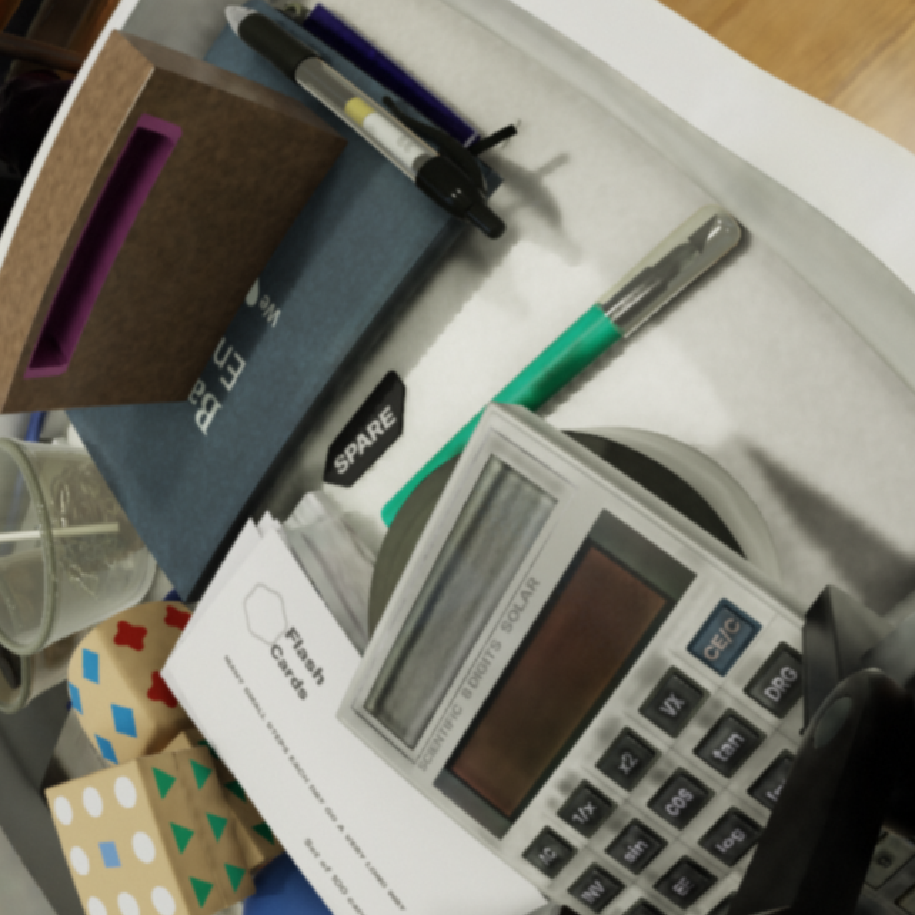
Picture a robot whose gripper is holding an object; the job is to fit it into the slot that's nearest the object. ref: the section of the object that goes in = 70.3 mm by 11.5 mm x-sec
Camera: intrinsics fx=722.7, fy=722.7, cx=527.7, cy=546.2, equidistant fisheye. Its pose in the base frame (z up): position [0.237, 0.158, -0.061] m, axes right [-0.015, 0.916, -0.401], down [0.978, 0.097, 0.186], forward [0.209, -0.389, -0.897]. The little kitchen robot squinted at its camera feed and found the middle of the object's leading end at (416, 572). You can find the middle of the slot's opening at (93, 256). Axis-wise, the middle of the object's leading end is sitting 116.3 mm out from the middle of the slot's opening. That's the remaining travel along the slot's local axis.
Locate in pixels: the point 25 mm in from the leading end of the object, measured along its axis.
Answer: (526, 659)
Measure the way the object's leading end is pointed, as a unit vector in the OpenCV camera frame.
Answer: [-0.78, -0.58, 0.25]
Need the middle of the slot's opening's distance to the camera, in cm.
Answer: 19.4 cm
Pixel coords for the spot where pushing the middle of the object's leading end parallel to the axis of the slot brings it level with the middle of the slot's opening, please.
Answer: (127, 213)
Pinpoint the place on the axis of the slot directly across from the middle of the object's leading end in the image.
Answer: (366, 622)
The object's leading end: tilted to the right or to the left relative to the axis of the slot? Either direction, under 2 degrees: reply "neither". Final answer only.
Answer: left
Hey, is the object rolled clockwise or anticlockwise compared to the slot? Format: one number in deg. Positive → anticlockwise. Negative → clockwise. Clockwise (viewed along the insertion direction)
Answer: 2
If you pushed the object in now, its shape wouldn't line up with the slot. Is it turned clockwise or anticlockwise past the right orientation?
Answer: It's turned anticlockwise past it.
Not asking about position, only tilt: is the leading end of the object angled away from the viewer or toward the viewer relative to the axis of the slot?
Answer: away
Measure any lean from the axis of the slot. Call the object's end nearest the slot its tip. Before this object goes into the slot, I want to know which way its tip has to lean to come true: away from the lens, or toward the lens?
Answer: Toward the lens
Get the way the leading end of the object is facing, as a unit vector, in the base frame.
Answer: [-0.50, -0.87, -0.02]
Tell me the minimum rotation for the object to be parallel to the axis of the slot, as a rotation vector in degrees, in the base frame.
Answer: [-1, 1, -13]
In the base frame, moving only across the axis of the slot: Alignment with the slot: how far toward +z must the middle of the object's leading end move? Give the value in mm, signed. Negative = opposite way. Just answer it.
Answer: 4
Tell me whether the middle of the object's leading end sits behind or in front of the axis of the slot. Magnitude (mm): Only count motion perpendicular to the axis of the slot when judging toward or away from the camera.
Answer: 5 mm in front
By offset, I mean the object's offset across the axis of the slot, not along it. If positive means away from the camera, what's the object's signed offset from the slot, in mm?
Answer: -5 mm
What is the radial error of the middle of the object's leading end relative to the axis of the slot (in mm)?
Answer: 14
